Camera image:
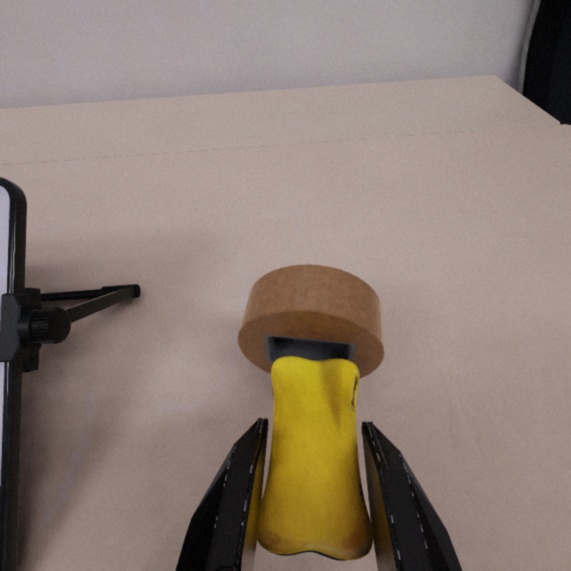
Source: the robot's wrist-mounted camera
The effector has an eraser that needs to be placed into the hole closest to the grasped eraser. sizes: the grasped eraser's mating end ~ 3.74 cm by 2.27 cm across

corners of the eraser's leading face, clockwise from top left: [277, 353], [352, 356], [346, 378], [279, 375]
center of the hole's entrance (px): [308, 353]
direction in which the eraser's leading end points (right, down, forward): [0.06, -0.77, 0.63]
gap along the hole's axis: 8.0 mm
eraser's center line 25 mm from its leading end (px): [313, 423]

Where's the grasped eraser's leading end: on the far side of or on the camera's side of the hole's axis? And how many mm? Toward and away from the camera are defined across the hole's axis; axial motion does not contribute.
3.4 mm to the camera's side

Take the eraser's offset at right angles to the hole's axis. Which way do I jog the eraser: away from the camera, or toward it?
away
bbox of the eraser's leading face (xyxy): [277, 353, 352, 378]

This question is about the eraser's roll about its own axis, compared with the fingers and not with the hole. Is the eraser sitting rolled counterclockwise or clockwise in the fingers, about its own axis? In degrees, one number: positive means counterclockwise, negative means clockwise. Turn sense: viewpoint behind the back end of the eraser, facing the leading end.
-1
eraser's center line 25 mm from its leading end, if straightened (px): [308, 423]
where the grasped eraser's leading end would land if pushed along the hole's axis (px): [315, 350]

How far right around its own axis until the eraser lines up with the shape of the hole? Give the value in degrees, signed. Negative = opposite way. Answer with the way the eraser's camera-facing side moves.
-1

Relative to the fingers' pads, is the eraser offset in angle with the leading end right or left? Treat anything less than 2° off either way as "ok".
ok

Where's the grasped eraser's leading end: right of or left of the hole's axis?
right

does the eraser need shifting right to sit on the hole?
no
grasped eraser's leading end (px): [313, 366]

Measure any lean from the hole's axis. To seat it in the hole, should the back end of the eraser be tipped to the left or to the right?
left

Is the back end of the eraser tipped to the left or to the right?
right
